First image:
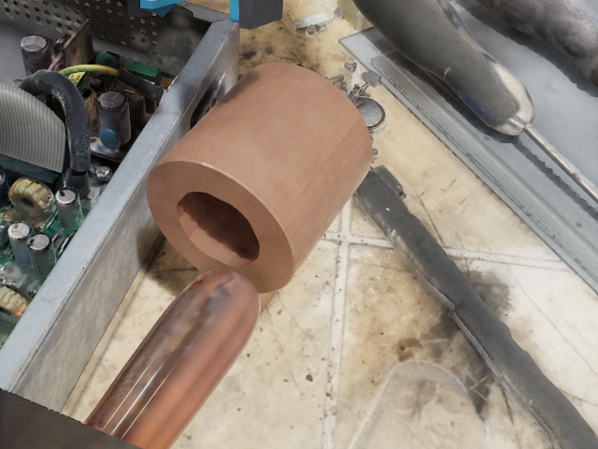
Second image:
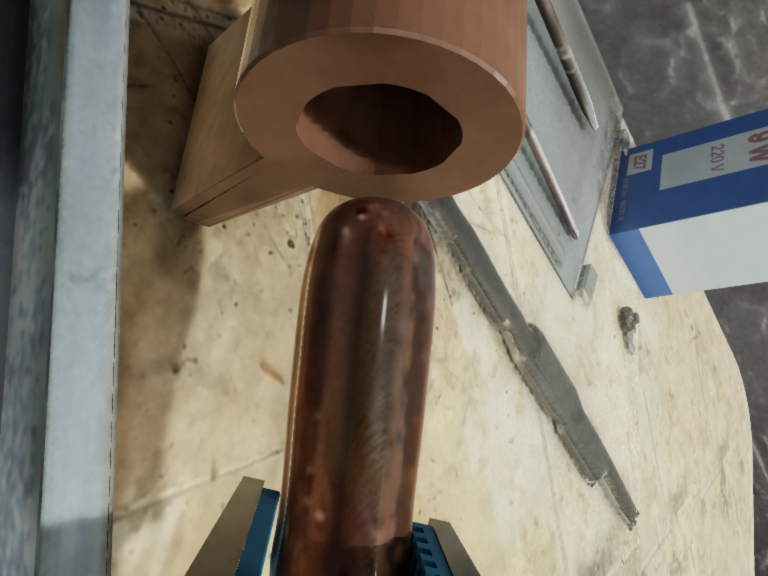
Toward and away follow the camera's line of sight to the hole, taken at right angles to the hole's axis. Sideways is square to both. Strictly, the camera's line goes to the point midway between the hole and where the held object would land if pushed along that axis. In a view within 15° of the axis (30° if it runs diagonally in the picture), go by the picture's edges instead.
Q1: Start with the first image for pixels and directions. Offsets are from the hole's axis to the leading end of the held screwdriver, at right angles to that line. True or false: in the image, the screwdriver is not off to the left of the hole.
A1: True
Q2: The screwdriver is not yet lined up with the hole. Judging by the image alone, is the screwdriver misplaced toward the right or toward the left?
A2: Toward the right
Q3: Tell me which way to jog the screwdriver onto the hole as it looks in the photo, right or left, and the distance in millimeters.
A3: Left, 14.6 millimeters
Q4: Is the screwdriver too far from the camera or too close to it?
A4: Too far from the camera, by 5.3 mm.
